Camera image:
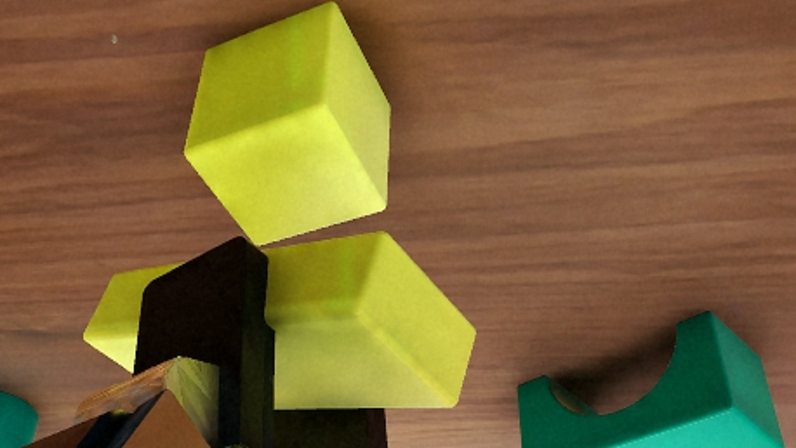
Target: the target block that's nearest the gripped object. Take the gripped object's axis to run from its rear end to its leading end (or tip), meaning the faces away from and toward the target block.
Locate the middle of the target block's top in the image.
(286, 184)

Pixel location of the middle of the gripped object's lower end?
(284, 297)

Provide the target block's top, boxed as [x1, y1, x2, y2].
[177, 105, 390, 249]

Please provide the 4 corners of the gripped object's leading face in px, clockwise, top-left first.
(112, 270), (386, 226), (480, 329), (213, 347)

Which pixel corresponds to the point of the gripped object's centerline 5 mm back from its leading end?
(276, 323)

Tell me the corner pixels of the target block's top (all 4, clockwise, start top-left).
(177, 153), (325, 105), (390, 214), (254, 249)

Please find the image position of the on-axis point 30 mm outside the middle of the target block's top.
(270, 316)

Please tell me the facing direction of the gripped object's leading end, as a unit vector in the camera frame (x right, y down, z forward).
[0.28, -0.84, 0.46]

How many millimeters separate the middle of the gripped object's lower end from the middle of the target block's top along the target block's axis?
24 mm

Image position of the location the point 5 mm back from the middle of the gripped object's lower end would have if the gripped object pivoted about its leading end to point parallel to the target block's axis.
(281, 321)

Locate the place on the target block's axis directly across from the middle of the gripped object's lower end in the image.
(273, 287)

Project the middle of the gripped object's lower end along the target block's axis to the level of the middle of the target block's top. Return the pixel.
(296, 195)

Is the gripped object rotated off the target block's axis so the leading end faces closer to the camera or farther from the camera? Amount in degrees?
10° closer

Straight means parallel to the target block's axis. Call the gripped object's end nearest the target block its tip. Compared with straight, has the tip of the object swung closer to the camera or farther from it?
closer

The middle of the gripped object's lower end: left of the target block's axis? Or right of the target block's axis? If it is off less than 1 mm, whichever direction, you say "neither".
Right

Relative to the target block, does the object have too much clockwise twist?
No.

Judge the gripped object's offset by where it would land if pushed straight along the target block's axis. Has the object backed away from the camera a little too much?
Yes

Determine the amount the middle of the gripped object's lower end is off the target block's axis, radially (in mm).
3
